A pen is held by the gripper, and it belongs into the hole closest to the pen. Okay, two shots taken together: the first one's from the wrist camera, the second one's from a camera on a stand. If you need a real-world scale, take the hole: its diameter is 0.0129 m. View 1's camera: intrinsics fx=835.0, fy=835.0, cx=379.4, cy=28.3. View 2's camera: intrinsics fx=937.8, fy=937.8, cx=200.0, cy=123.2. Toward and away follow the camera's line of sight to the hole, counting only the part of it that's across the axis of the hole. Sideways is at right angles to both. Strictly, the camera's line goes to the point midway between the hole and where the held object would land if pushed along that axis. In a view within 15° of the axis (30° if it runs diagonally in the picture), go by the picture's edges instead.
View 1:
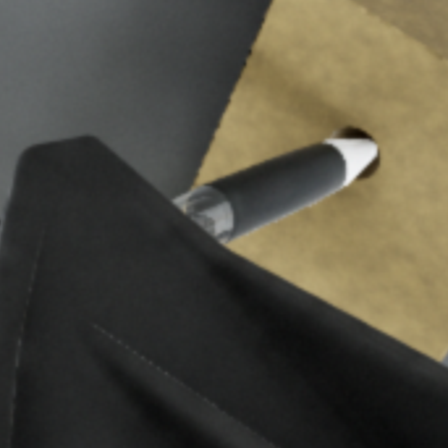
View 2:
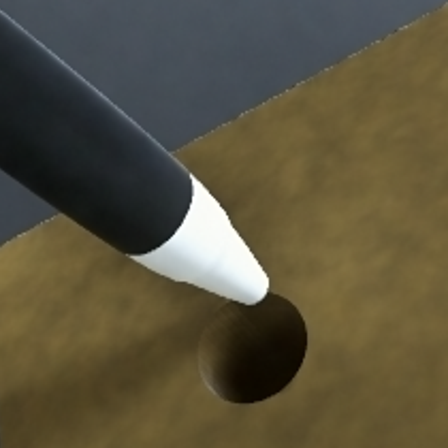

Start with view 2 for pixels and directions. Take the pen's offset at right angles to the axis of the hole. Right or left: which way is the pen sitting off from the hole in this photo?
right
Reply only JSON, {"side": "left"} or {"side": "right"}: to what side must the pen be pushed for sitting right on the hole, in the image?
{"side": "left"}
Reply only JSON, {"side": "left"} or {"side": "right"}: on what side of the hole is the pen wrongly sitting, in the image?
{"side": "right"}
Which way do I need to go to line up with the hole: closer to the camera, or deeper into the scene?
Closer to the camera.
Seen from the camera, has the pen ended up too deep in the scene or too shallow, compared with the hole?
Too deep
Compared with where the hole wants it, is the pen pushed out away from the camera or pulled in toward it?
Pushed out
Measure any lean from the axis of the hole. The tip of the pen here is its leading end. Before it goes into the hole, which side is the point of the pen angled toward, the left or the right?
It's angled toward the right.
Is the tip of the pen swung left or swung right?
It's swung right.
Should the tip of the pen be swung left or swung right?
It should be swung left.
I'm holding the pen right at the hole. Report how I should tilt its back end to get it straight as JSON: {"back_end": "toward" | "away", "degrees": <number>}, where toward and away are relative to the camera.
{"back_end": "toward", "degrees": 9}
